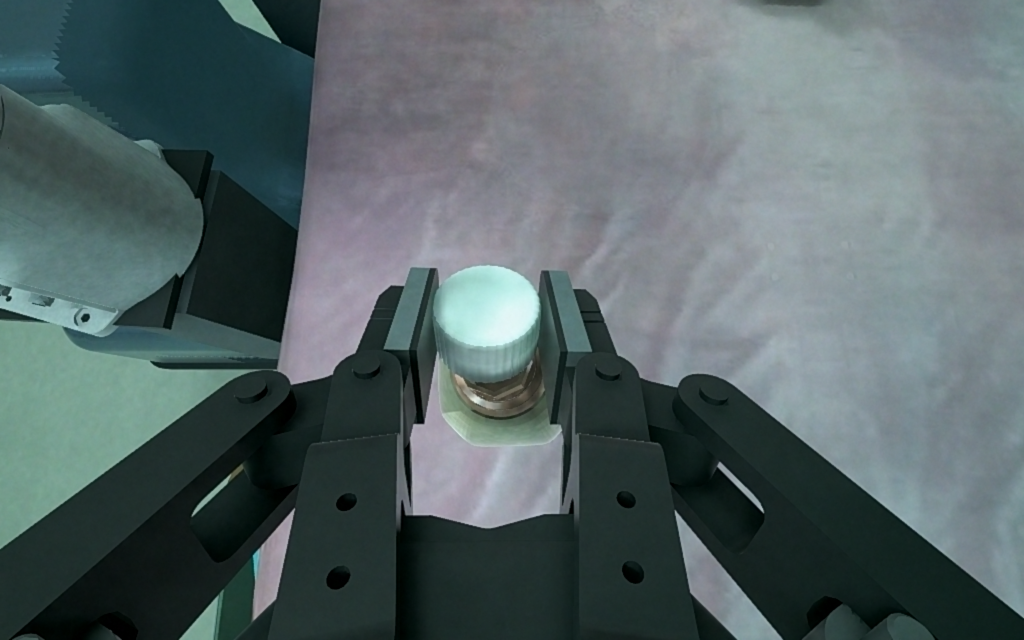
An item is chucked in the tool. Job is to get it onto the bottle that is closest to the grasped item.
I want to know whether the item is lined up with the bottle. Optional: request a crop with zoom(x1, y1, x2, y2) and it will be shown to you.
zoom(380, 220, 570, 410)
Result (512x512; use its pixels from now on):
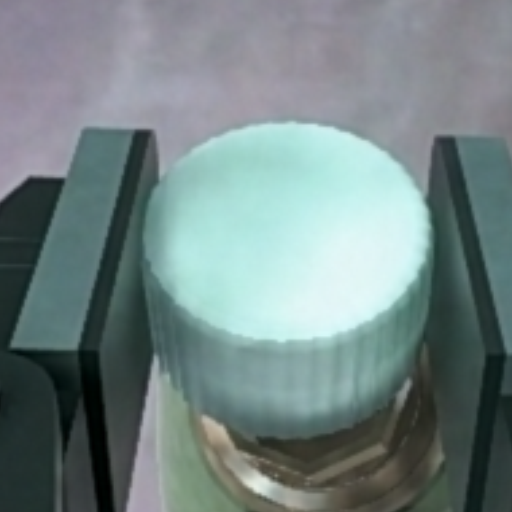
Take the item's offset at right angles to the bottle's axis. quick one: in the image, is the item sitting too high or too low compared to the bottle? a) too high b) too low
a
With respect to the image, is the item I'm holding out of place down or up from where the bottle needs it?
up
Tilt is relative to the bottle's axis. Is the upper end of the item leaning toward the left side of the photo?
No
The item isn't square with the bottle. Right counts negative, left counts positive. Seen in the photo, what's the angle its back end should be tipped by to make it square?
6°
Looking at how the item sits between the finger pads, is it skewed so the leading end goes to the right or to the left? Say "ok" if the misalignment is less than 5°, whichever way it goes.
ok
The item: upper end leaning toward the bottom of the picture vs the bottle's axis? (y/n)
no
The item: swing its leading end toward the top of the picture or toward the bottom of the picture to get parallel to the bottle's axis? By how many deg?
25° up
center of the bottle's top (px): [305, 373]
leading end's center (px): [289, 321]
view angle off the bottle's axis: 11°
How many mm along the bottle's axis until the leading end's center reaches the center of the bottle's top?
Can't tell exactly when looking along the axis: about 11 to 26 mm. A look from the side would settle it.
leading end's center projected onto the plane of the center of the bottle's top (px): [304, 344]
